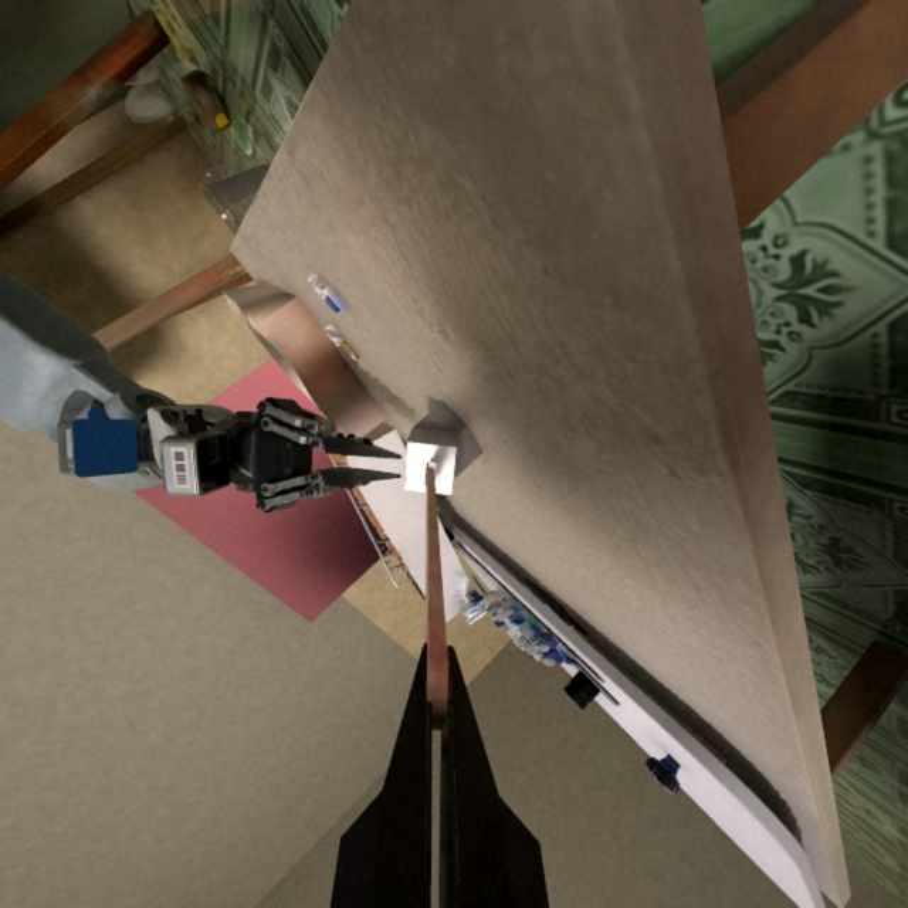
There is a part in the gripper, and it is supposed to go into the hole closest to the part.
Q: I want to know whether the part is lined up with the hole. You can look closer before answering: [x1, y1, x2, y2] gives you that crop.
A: [340, 410, 490, 560]
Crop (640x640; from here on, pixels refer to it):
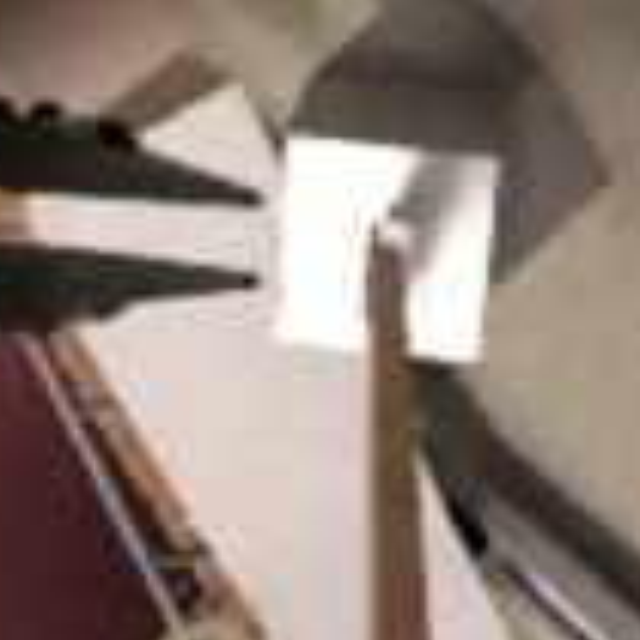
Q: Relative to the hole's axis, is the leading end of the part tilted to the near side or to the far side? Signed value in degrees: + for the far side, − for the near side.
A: 15.3
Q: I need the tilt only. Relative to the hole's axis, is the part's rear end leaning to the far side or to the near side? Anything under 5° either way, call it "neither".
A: Near side
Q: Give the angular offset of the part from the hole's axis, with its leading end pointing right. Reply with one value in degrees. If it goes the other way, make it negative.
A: -3.6
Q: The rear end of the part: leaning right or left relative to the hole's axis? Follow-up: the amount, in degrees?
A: Right, 3.6°
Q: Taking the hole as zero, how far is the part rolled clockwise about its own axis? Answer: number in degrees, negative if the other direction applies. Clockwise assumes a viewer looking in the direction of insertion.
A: -1.2
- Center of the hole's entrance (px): [386, 274]
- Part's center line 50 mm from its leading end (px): [387, 388]
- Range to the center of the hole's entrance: 25.9 cm
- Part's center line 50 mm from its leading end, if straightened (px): [332, 487]
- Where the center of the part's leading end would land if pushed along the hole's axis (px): [386, 277]
